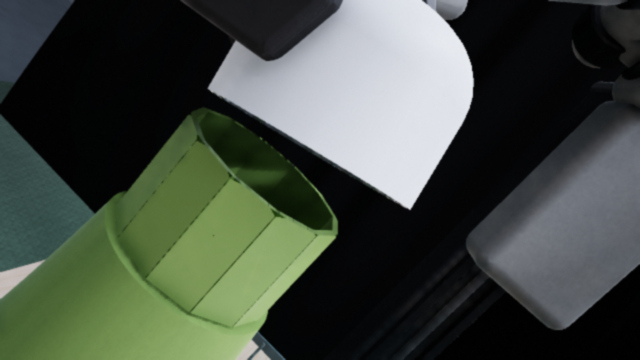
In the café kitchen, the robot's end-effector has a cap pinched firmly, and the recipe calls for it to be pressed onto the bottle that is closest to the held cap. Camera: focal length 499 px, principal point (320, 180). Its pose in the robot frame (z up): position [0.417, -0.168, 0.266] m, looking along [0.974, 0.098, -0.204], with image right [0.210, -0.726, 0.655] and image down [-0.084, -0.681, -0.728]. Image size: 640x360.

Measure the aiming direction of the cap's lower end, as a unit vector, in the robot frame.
[-0.15, -0.22, -0.96]

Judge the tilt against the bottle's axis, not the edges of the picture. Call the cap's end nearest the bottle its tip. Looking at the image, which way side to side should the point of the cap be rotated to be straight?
Left

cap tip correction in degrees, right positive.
-11

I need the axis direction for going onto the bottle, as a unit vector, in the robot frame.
[0.00, 0.00, -1.00]

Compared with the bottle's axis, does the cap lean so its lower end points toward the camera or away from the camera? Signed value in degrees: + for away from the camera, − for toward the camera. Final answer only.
-11

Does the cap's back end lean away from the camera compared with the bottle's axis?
Yes

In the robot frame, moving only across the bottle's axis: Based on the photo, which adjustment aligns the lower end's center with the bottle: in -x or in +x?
+x

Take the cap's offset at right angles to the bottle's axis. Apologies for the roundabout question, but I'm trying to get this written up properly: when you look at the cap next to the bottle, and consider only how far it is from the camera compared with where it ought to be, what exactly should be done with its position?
Move it farther from the camera
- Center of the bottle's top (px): (269, 170)
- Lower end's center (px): (309, 151)
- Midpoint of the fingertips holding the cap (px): (372, 98)
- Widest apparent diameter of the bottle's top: 189 px
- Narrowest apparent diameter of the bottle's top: 49 px
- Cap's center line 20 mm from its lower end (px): (362, 59)
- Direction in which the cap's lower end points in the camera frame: [-0.50, 0.86, 0.03]
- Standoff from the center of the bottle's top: 9 mm
